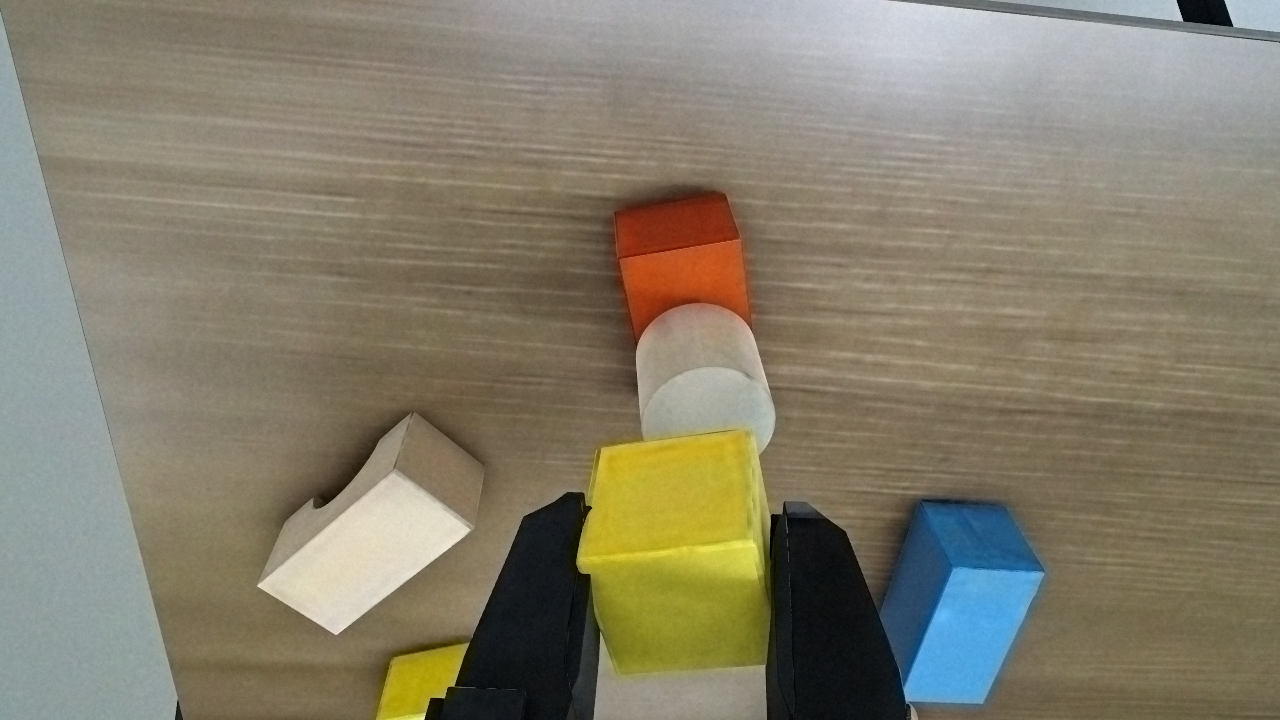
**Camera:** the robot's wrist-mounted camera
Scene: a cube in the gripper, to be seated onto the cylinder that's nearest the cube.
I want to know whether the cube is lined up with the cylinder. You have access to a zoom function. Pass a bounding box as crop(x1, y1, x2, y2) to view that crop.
crop(410, 240, 890, 720)
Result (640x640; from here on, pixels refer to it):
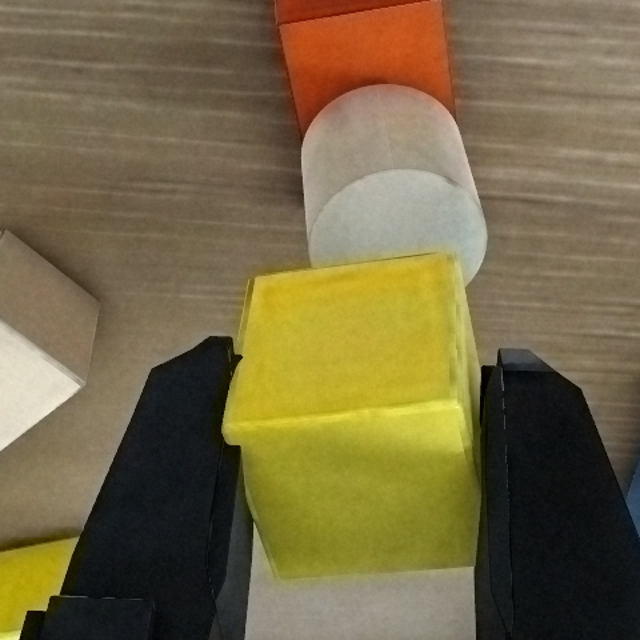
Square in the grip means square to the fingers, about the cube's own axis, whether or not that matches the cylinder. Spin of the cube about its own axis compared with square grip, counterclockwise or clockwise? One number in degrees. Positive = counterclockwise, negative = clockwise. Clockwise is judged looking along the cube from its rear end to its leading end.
11
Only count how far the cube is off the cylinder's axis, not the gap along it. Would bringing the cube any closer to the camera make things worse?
Yes
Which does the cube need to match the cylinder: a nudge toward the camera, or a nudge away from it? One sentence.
It needs a nudge away from the camera.
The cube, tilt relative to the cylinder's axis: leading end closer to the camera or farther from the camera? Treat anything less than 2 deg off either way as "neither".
neither
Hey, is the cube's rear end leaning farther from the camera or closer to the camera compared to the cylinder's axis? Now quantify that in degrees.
1 deg farther
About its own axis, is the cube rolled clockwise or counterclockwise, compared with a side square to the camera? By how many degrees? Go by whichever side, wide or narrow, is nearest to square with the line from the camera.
13 deg counterclockwise
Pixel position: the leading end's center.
(370, 340)
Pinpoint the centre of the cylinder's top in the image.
(398, 246)
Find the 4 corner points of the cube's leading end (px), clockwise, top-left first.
(246, 273), (457, 246), (487, 402), (293, 422)
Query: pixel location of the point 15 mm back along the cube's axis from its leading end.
(366, 416)
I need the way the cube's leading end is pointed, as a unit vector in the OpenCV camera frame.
[0.08, -0.54, 0.84]
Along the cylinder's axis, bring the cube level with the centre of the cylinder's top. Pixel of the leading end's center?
(355, 233)
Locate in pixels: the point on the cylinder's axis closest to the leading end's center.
(419, 353)
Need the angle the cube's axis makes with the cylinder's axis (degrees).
7
